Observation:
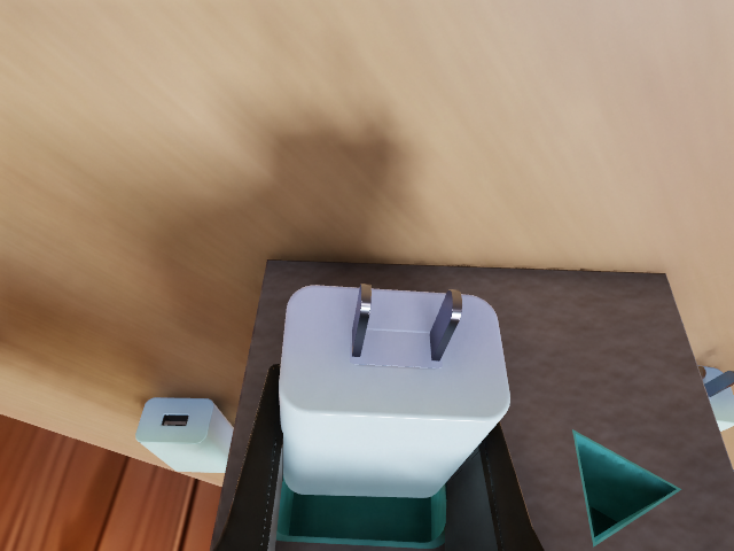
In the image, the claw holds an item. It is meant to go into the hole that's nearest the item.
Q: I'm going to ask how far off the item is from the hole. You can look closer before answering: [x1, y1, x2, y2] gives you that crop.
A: [210, 171, 590, 551]
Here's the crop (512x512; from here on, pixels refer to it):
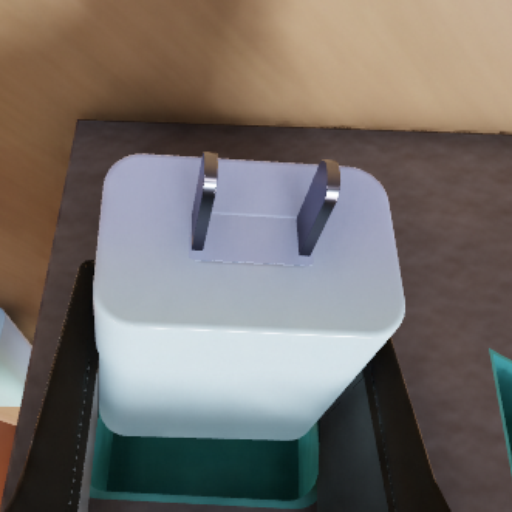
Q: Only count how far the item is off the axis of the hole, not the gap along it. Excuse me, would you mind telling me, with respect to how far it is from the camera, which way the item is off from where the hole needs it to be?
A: Too far from the camera
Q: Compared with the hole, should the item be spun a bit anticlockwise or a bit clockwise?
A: clockwise
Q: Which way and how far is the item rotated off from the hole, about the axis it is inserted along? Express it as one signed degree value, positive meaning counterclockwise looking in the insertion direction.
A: +3°
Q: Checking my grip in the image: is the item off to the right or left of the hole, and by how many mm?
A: Right, 1.6 mm
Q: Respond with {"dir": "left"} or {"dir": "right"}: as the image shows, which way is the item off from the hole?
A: {"dir": "right"}
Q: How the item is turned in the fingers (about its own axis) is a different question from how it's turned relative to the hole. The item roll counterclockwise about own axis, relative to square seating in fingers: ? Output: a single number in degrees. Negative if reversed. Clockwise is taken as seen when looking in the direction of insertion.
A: -1
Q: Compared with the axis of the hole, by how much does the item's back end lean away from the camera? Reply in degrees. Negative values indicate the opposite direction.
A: -1
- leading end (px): (207, 368)
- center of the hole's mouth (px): (201, 408)
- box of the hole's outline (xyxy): [73, 326, 320, 502]
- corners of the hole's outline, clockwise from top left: (97, 326), (314, 335), (320, 502), (73, 489)
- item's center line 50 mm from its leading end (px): (254, 229)
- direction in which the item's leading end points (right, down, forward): [-0.11, 0.58, 0.81]
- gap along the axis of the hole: 10.1 mm
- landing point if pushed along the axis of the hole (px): (208, 386)
